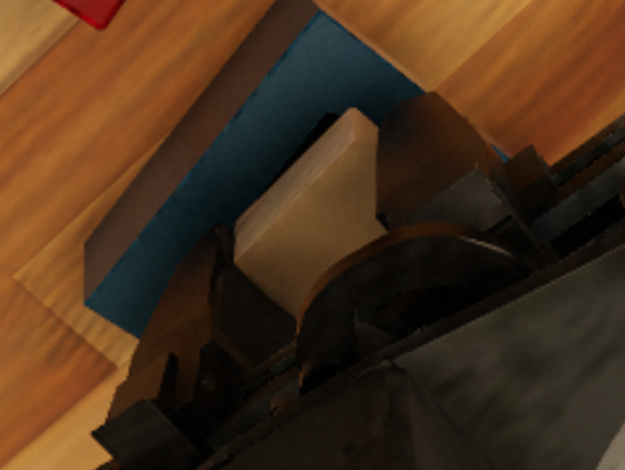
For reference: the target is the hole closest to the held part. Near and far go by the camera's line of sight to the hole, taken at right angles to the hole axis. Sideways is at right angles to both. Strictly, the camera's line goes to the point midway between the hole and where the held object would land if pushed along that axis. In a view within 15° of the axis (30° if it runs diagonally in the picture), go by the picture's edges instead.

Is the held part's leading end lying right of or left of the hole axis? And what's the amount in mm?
3.3 mm right
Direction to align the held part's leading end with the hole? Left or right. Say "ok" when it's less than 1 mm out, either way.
left
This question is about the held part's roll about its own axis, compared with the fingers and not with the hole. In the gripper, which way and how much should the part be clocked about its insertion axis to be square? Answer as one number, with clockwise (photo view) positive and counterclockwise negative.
8°
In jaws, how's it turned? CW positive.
-8°
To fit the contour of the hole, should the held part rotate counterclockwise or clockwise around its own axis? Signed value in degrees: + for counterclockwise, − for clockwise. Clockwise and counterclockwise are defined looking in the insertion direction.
2
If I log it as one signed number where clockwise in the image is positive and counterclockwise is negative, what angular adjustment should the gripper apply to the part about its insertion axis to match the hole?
-2°
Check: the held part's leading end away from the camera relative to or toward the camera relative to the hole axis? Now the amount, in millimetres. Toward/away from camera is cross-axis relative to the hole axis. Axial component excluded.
3.2 mm toward
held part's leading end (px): (355, 218)
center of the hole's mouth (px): (339, 229)
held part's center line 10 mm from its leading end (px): (358, 247)
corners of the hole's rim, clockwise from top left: (329, 109), (460, 208), (348, 338), (214, 250)
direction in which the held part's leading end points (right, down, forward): [0.03, -0.38, 0.92]
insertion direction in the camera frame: [-0.15, -0.30, 0.94]
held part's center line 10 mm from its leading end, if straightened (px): (369, 242)
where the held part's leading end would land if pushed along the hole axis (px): (348, 205)
